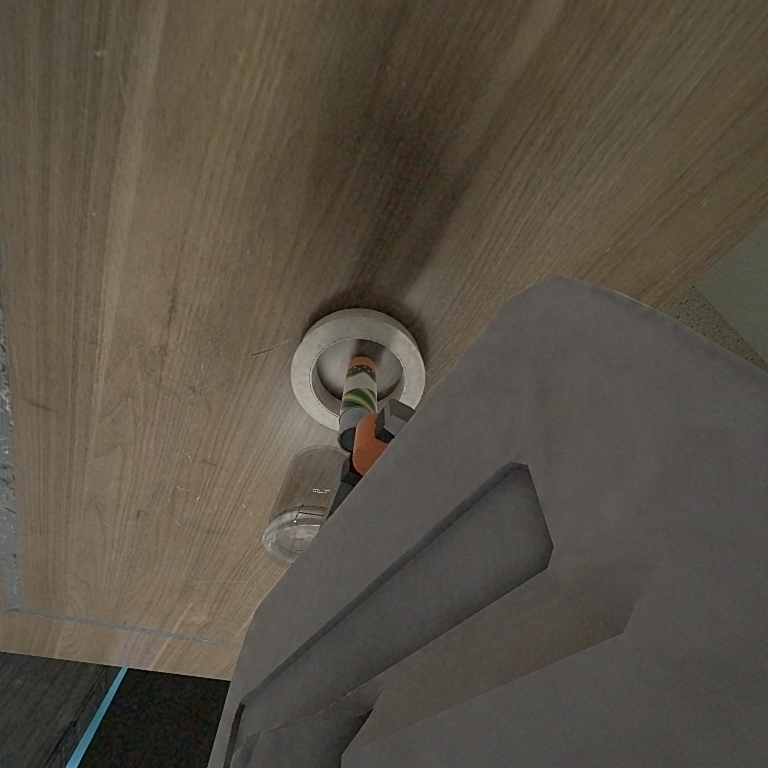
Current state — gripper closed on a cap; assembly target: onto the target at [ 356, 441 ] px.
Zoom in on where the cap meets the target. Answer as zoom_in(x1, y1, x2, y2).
zoom_in(290, 340, 460, 510)
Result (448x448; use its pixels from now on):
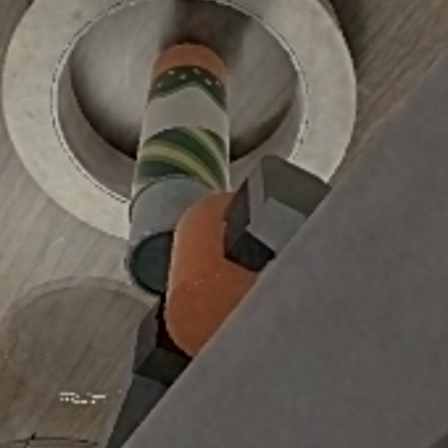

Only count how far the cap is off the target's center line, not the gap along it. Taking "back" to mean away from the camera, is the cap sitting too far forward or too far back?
too far forward

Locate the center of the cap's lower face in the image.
(234, 241)

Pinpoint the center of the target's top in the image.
(176, 266)

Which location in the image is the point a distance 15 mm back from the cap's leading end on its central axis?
(234, 288)

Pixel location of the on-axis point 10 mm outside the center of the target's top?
(174, 296)

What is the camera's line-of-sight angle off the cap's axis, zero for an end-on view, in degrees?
39°

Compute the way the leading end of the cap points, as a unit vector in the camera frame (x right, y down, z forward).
[0.00, -0.48, 0.88]

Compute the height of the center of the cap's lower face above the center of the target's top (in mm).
7 mm

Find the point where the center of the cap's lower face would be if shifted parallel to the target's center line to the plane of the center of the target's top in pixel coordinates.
(234, 219)

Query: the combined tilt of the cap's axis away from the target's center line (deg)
3°
